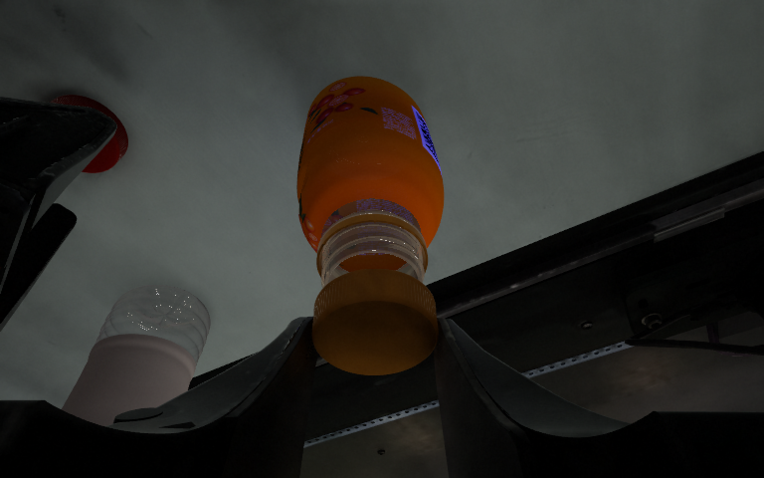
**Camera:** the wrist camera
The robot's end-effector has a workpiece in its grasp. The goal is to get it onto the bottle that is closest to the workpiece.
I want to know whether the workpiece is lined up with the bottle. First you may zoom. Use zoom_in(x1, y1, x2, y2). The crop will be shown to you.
zoom_in(270, 200, 460, 390)
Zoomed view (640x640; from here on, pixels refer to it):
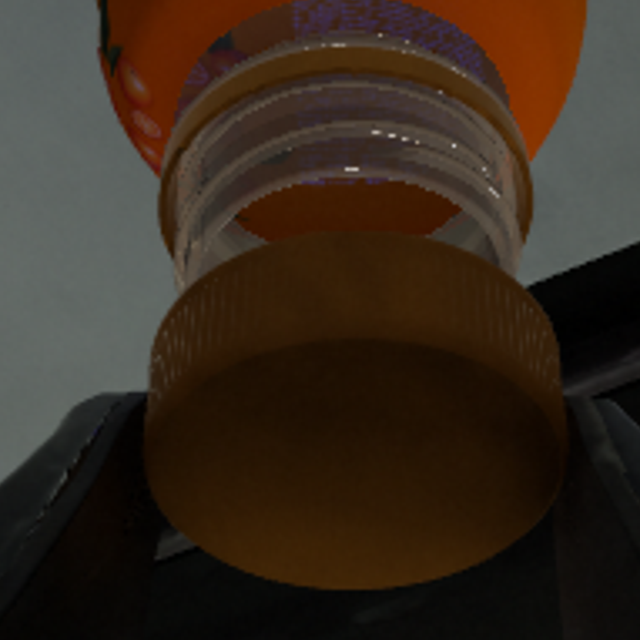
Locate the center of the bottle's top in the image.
[349, 291]
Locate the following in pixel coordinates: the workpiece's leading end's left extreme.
[151, 380]
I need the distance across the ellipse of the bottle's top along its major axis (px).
332 px
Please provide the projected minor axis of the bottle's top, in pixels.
229 px
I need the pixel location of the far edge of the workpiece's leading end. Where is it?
[359, 497]
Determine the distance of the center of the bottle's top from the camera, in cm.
14.7 cm
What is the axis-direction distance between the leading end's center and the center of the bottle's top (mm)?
8.3 mm
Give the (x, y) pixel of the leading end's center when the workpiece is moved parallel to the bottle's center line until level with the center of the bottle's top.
[352, 312]
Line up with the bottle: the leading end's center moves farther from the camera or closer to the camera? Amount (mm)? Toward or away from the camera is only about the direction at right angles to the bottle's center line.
closer, 3.1 mm
